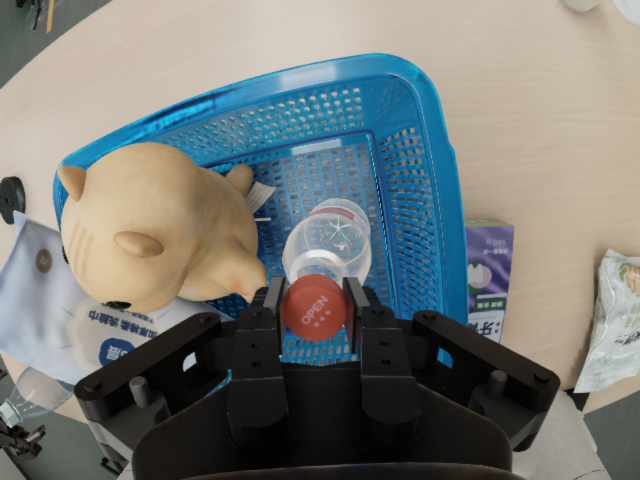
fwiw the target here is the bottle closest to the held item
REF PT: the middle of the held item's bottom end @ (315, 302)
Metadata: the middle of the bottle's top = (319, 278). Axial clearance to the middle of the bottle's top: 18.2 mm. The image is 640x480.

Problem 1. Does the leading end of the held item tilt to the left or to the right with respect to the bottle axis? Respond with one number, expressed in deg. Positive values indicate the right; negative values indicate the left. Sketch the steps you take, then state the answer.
Leading end at (315, 302)
10 mm back along its center line: (315, 310)
If it were straight, that would be at (311, 310)
The difference has a component of 3.2 px to the right
At about 2.19 px/mm, that's 3.2 / 2.19 = 1.5 mm
Its rear end leans asin(1.5 / 10) = 9° that way, so its leading end points to the left
So: -9
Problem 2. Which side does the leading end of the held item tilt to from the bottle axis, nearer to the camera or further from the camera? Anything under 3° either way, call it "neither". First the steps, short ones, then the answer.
Leading end at (315, 302)
10 mm back along its center line: (315, 310)
If it were straight, that would be at (311, 310)
The difference has a component of 1.5 px nearer to the camera
At about 1.93 px/mm, that's 1.5 / 1.93 = 0.8 mm
Its rear end leans asin(0.8 / 10) = 5° that way, so its leading end points further from the camera
So: further
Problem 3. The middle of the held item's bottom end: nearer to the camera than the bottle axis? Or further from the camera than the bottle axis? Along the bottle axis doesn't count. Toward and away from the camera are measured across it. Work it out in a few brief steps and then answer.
Leading end at (315, 302), bottle at (319, 278)
Gap along the axis ≈ 18.2 mm
Pushed straight on, it lands at (319, 288)
Its miss has a component of 8.7 px further from the camera
Scale that way ≈ 1.72 px/mm
Offset = 8.7 / 1.72 = 5.1 mm
So: further
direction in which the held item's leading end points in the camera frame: [-0.03, -0.20, 0.98]
